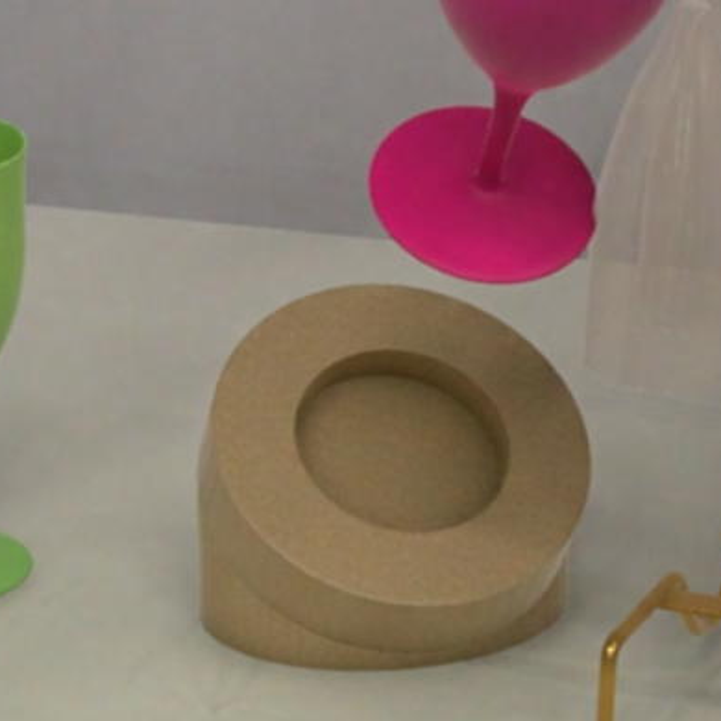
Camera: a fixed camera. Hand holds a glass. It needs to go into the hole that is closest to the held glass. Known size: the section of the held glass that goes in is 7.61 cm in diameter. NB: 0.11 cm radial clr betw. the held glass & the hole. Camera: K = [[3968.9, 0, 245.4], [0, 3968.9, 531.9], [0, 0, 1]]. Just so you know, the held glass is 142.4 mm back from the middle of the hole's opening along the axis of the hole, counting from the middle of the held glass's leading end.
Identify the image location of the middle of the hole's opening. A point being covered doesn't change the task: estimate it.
(402, 439)

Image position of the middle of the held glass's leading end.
(483, 195)

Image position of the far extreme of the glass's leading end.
(512, 115)

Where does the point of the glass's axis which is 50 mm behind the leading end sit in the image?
(511, 91)

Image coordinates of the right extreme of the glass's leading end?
(595, 230)

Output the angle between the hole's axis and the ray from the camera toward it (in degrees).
36.2 deg

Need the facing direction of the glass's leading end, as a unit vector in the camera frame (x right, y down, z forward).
[-0.13, 0.59, 0.79]

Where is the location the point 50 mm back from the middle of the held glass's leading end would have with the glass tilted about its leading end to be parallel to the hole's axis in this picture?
(517, 99)

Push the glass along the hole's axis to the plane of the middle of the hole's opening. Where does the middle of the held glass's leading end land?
(396, 439)

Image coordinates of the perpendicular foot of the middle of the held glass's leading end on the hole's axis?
(489, 195)

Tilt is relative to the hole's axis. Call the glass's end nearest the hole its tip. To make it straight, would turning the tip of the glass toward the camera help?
No

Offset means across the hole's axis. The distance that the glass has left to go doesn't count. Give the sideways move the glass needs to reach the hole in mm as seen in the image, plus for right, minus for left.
+2 mm

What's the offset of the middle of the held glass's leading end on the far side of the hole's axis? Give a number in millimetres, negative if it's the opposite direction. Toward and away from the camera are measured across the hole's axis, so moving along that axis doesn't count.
-1

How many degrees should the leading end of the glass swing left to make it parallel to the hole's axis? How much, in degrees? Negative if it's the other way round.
+3.0

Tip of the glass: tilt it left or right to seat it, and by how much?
Left by 3.0°
